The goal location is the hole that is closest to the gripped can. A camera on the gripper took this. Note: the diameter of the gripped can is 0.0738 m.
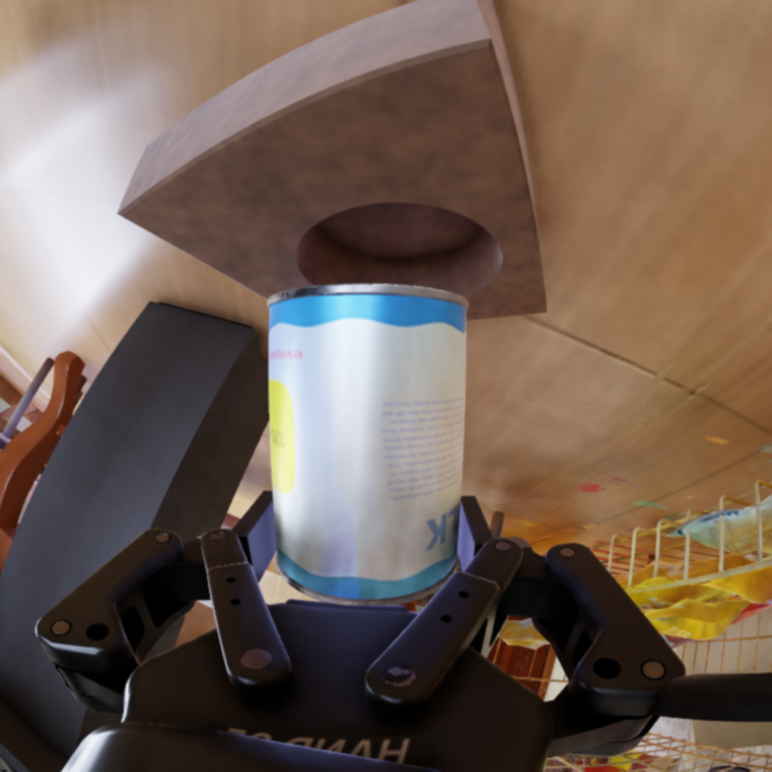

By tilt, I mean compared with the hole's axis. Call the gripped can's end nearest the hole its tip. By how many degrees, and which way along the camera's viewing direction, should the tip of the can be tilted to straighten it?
16° away from the camera

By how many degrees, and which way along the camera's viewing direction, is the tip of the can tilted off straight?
16° toward the camera

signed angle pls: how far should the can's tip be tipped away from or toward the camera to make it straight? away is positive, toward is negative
+16°

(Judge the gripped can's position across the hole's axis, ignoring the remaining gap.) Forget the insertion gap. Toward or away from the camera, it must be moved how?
Toward the camera

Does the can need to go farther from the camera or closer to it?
Closer to the camera, by 5.6 mm.

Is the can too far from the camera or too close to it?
Too far from the camera, by 5.6 mm.

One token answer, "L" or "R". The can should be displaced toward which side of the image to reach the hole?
R

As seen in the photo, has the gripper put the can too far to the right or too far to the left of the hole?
It has put it too far to the left.
